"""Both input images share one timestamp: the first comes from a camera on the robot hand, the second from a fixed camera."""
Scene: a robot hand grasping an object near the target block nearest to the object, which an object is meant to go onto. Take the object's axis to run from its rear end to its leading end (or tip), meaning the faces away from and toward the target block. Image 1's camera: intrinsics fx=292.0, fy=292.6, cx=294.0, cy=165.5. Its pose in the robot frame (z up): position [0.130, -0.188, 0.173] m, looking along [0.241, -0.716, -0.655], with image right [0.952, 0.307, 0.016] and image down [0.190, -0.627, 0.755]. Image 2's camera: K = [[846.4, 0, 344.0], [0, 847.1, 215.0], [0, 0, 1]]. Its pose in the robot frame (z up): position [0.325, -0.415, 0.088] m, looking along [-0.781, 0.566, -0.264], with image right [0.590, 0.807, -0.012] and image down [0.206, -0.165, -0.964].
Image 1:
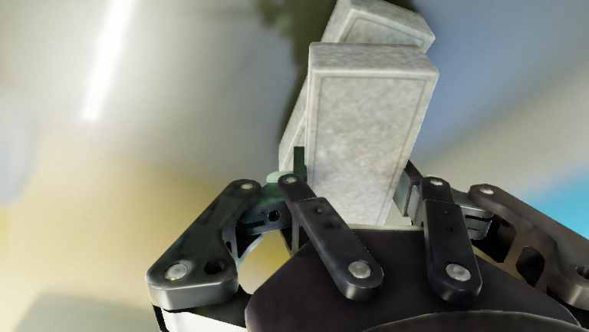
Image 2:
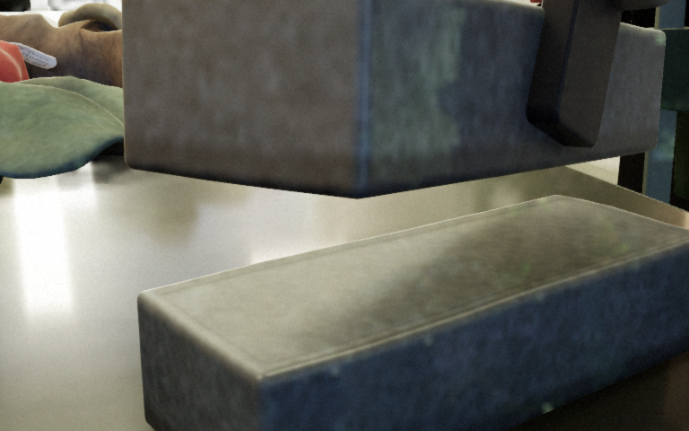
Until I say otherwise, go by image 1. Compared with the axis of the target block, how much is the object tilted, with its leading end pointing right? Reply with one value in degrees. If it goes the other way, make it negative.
0
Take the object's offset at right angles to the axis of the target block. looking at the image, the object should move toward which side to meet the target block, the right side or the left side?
the right side
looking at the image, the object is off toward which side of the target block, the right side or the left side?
the left side
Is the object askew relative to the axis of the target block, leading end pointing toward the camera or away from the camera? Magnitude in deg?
6° away
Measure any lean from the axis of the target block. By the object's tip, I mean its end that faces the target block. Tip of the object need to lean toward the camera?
Yes
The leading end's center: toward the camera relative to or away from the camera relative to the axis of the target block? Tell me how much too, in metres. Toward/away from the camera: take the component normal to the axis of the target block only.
0.004 m away
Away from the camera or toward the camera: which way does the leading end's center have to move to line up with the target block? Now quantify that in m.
0.004 m toward
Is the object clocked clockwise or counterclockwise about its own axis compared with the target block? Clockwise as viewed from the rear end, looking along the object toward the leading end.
Counterclockwise
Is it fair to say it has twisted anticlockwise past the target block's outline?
Yes
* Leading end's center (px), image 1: [344, 149]
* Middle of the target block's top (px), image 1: [341, 119]
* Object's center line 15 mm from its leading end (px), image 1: [347, 166]
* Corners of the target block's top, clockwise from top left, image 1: [349, 4], [440, 37], [336, 184], [277, 173]
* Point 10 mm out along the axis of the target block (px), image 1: [343, 130]
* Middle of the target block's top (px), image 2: [451, 257]
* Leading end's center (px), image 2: [443, 159]
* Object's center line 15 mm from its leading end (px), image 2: [446, 86]
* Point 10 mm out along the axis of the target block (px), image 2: [452, 213]
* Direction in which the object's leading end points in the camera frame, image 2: [-0.03, 0.99, 0.16]
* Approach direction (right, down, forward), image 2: [0.01, 0.96, 0.26]
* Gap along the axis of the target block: 0.022 m
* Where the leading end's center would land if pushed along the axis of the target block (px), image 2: [441, 263]
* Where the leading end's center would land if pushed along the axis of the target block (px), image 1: [340, 124]
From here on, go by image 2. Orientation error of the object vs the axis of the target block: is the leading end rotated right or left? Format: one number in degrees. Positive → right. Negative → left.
-1
